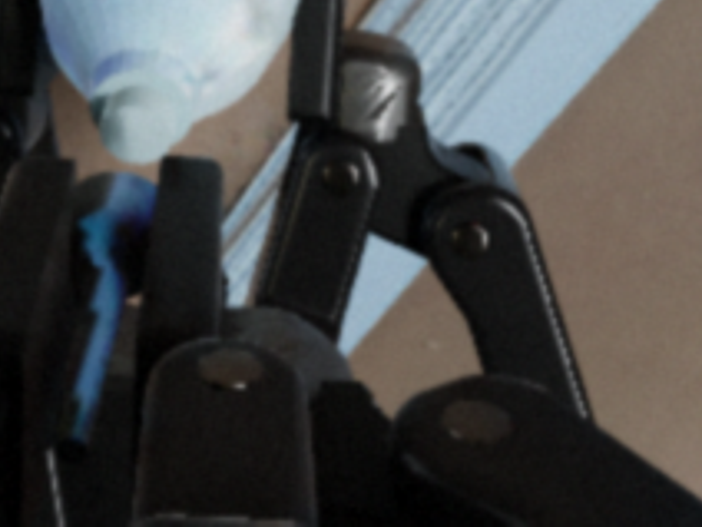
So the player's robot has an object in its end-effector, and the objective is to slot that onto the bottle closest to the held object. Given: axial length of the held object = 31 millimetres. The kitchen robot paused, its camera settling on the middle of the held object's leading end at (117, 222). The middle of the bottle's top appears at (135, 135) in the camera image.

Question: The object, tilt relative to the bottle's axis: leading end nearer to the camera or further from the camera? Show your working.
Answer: If it were straight, the object would be seen about 46° from end-on
It's seen about 38° from end-on
Its tail end leans 46 - 38 = 8° nearer to the camera, so its leading end points further from the camera
So: further

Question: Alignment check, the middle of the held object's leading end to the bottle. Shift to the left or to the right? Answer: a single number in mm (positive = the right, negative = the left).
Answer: -0.1

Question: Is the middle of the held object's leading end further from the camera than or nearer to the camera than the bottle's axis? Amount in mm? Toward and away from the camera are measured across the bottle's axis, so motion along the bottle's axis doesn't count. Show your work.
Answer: Leading end at (117, 222), bottle at (135, 135)
Gap along the axis ≈ 18.5 mm
Pushed straight on, it lands at (143, 108)
Its miss has a component of 28.0 px nearer to the camera
Scale that way ≈ 6.37 px/mm
Offset = 28.0 / 6.37 = 4.4 mm
So: nearer, 4.4 mm

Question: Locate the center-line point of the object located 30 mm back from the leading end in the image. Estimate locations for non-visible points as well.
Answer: (72, 434)

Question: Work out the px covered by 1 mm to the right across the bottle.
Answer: 8.2

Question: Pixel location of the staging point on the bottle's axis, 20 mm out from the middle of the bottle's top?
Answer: (108, 260)
